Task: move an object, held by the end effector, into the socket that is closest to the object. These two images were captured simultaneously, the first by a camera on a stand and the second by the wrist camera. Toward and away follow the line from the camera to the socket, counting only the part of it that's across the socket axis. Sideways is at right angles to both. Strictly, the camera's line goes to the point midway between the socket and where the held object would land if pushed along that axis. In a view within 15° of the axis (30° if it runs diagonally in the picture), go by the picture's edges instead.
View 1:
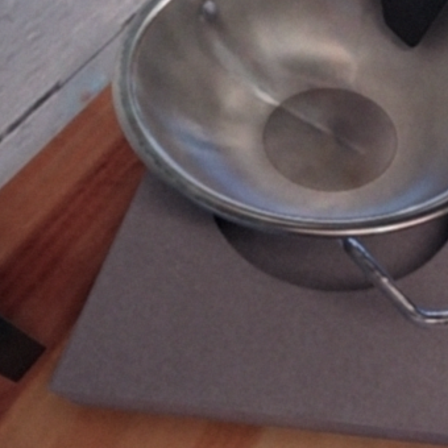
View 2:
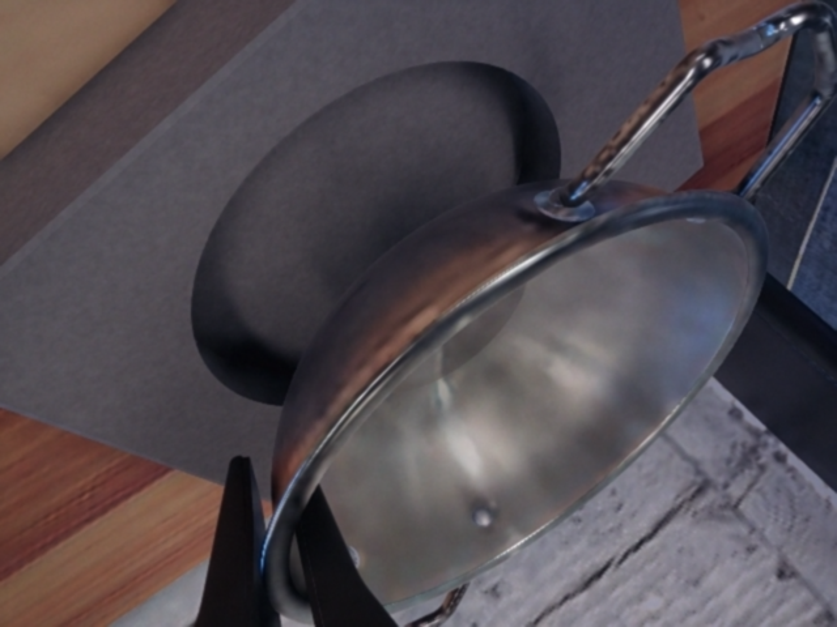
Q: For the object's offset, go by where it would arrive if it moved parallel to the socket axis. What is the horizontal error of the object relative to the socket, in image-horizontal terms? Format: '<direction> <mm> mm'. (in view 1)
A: left 4 mm
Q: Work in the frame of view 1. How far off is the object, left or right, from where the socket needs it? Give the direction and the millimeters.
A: 4 mm left
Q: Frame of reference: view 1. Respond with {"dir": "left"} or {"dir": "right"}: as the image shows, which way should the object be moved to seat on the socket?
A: {"dir": "right"}
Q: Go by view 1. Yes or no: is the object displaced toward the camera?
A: No
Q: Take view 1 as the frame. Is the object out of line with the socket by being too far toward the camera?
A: No
